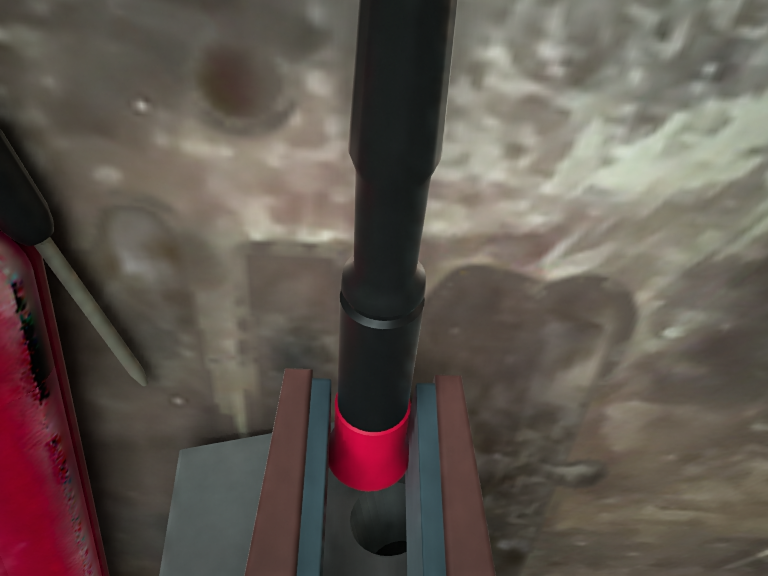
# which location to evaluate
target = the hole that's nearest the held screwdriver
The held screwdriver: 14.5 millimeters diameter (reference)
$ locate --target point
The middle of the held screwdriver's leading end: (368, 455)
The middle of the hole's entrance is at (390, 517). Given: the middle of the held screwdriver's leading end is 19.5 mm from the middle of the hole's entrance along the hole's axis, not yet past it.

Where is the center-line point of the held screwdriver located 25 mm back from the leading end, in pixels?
(376, 364)
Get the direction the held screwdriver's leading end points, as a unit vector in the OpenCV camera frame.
[-0.06, 0.71, 0.70]
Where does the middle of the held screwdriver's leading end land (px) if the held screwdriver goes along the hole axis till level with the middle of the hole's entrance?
(381, 518)
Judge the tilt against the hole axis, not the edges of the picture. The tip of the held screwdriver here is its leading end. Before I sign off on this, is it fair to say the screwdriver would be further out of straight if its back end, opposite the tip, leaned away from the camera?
No
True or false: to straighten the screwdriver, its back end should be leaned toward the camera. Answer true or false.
false
